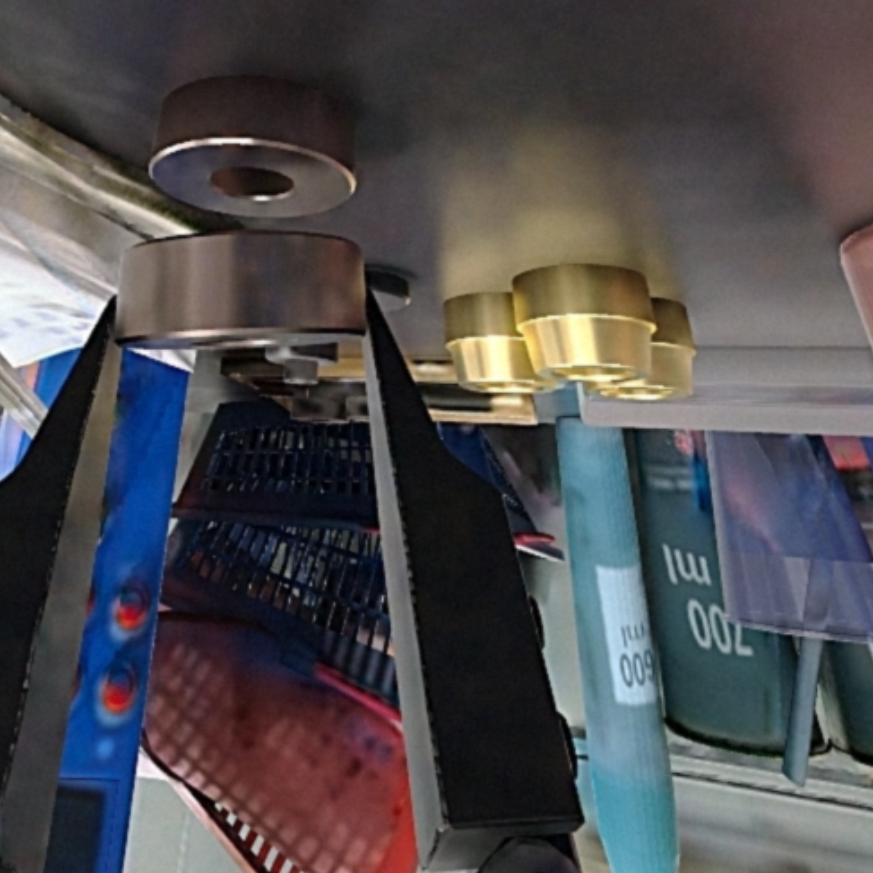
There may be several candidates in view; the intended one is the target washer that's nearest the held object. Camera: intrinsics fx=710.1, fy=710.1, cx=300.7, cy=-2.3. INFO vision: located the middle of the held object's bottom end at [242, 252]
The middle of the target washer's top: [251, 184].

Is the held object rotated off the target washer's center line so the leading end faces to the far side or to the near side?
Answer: Near side
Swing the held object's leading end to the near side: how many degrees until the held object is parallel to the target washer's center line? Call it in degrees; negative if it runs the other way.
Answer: -6
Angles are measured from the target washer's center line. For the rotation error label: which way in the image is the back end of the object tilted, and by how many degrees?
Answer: Right, 6°
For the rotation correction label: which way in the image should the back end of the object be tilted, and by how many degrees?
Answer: Left, 6°
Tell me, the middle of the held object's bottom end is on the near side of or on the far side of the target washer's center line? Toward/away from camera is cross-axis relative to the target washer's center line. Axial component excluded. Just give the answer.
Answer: Near side
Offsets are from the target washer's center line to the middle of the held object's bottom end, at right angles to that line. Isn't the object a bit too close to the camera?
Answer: Yes
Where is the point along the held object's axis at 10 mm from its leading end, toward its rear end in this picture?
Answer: [242, 317]
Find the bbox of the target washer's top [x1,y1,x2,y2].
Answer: [147, 141, 355, 218]
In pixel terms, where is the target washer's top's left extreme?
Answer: [147, 175]
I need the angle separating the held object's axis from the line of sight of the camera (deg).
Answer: 81
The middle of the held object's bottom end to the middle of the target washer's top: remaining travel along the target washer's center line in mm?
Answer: 15.8 mm
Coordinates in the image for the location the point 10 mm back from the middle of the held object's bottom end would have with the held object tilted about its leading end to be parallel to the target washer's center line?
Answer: [236, 316]
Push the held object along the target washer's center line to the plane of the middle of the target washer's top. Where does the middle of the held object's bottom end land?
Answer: [252, 162]
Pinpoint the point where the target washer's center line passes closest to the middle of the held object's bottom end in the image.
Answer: [242, 269]
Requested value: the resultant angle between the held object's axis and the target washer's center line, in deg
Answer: 9
